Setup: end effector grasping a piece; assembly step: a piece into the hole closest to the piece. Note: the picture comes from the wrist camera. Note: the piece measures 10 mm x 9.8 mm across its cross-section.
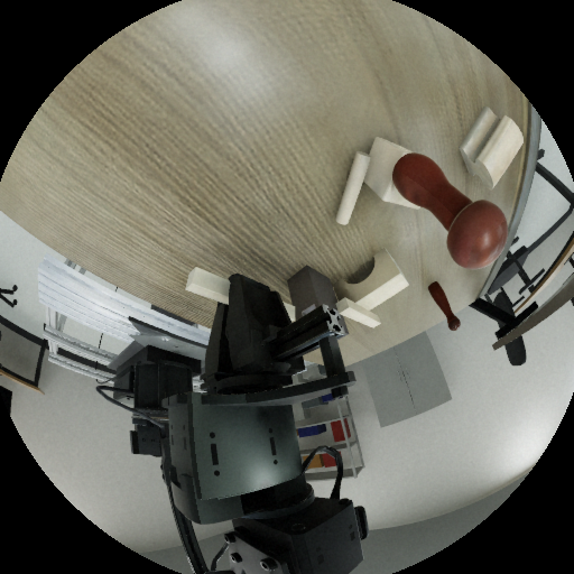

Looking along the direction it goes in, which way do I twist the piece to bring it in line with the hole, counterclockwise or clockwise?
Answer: Twist it 15° counterclockwise.
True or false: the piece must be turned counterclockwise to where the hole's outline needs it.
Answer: True
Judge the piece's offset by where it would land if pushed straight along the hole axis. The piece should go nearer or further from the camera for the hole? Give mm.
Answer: Nearer, 2.9 mm.
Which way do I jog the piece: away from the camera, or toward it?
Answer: toward
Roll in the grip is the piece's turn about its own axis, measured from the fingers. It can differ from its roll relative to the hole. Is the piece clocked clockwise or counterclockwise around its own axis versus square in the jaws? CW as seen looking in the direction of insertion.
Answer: clockwise
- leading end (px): (290, 314)
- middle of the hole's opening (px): (309, 315)
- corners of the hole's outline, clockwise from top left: (302, 312), (313, 304), (317, 318), (305, 325)
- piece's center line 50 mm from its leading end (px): (223, 290)
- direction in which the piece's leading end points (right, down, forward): [0.71, 0.33, 0.62]
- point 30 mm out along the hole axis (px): (278, 304)
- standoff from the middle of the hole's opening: 15.7 mm
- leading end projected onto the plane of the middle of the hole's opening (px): (305, 319)
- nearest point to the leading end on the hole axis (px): (294, 310)
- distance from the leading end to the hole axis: 4.9 mm
